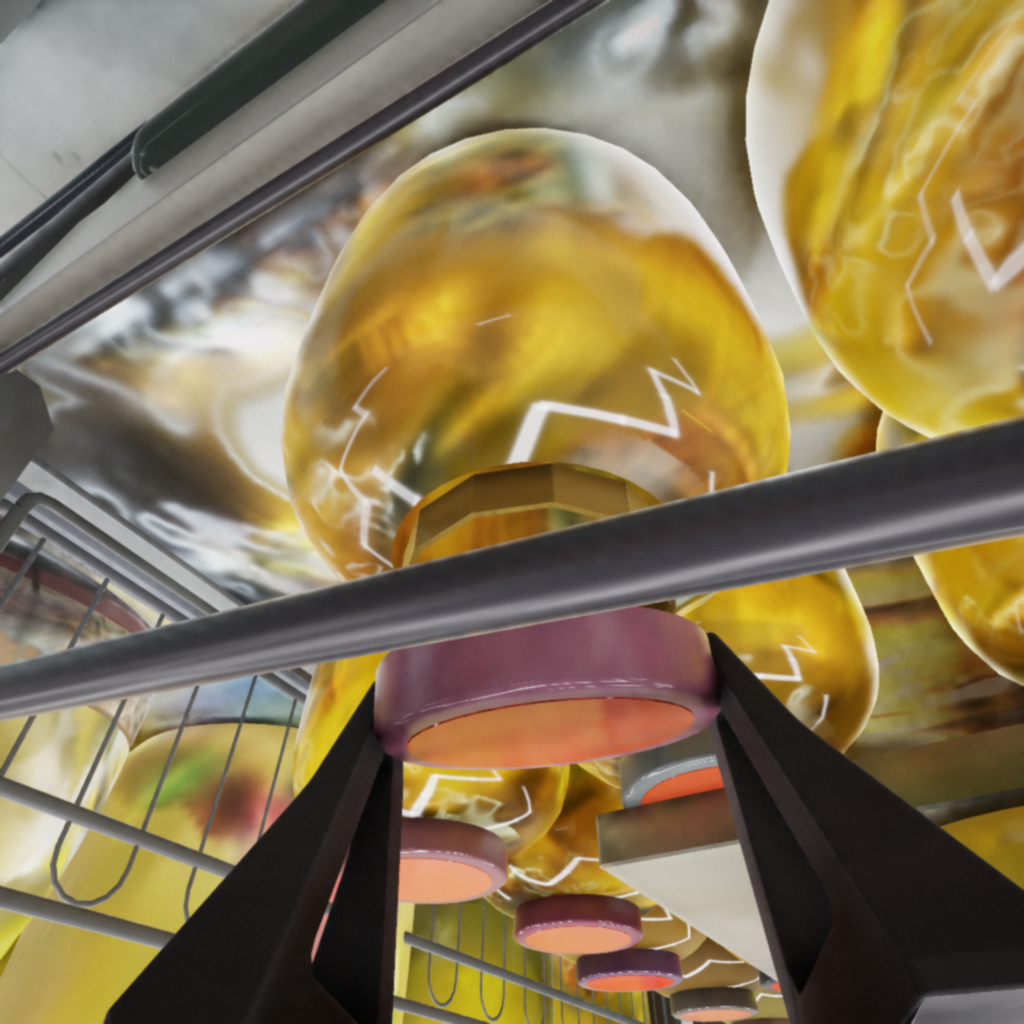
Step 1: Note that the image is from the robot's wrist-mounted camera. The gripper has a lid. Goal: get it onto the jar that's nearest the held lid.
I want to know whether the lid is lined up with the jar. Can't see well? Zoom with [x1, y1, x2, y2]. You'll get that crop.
[280, 390, 800, 910]
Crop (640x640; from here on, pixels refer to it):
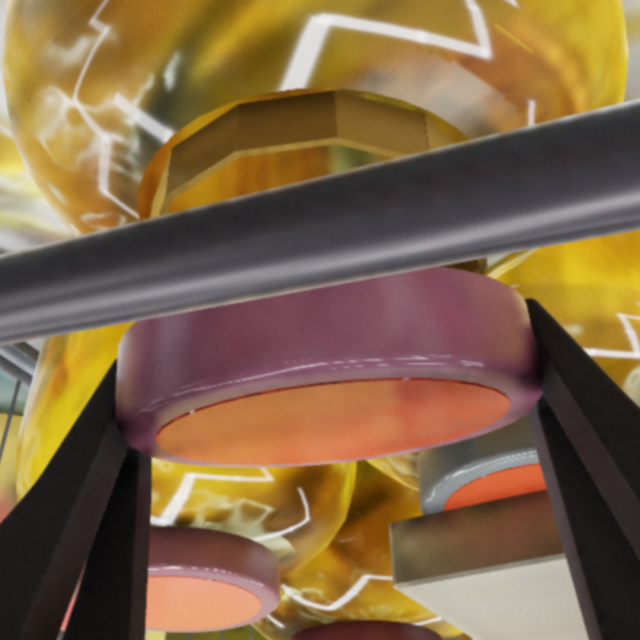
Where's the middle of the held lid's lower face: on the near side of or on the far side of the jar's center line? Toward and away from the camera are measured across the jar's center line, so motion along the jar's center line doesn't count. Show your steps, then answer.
Leading end at (323, 343), jar at (319, 258)
Gap along the axis ≈ 12.2 mm
Pushed straight on, it lands at (321, 286)
Its miss has a component of 27.9 px to the far side
Scale that way ≈ 3.18 px/mm
Offset = 27.9 / 3.18 = 8.8 mm
Answer: far side
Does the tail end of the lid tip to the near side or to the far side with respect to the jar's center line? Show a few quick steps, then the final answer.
If it were straight, the lid would be seen about 59° from end-on
It's seen about 73° from end-on
Its tail end leans 73 - 59 = 14° to the far side, so its leading end points to the near side
Answer: far side
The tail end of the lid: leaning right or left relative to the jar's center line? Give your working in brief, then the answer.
Leading end at (323, 343)
10 mm back along its center line: (330, 399)
If it were straight, that would be at (325, 394)
The difference has a component of 4.4 px right
At about 5.81 px/mm, that's 4.4 / 5.81 = 0.8 mm
Its tail end leans asin(0.8 / 10) = 5° that way, so its leading end points left
Answer: right
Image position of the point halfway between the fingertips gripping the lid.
(324, 347)
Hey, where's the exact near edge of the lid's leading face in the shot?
(326, 264)
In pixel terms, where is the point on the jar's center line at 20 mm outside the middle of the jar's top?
(322, 356)
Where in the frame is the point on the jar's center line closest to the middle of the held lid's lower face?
(321, 316)
